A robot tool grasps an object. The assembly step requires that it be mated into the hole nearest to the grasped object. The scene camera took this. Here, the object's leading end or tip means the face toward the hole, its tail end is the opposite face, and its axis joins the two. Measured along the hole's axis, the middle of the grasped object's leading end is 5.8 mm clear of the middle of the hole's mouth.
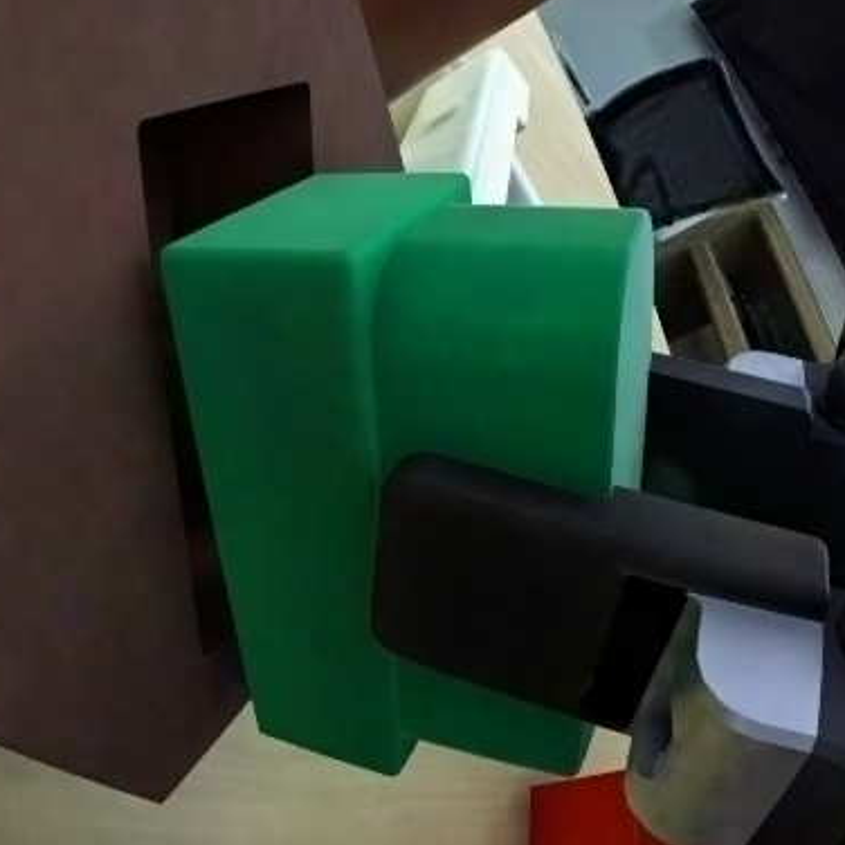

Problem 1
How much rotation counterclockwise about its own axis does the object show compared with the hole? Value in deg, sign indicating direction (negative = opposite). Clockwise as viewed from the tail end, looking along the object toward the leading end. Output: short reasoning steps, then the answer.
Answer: Across its leading end, its midline runs from (250, 205) to (319, 659)
Matched to the hole, that would run from (253, 203) to (317, 661)
So it's rolled about 1° counterclockwise
So: 1
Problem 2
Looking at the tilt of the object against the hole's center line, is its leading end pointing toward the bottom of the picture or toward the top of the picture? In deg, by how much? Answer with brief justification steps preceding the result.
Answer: Leading end at (290, 468)
10 mm back along its center line: (367, 481)
If it were straight, that would be at (368, 487)
The difference has a component of 6.1 px toward the top of the picture
At about 8.9 px/mm, that's 6.1 / 8.9 = 0.7 mm
Its tail end leans asin(0.7 / 10) = 4° that way, so its leading end points toward the bottom of the picture
So: down, 4°
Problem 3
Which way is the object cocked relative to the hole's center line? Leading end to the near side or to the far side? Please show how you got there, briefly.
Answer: If it were straight, the object would be seen about 64° from end-on
It's seen about 61° from end-on
Its tail end leans 64 - 61 = 3° to the near side, so its leading end points to the far side
So: far side
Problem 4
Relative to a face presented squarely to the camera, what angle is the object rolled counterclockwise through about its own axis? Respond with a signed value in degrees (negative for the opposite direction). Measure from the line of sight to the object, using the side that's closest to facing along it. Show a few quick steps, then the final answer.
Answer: Across its leading end, its midline runs from (250, 205) to (319, 659)
Square to the camera, that would run from (335, 213) to (241, 721)
So it's rolled about 35° counterclockwise
So: 35
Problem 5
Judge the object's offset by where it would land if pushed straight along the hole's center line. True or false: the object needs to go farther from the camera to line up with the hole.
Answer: False
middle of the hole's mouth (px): (255, 375)
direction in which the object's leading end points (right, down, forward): [-0.84, -0.08, 0.54]
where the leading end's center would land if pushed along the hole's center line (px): (248, 456)
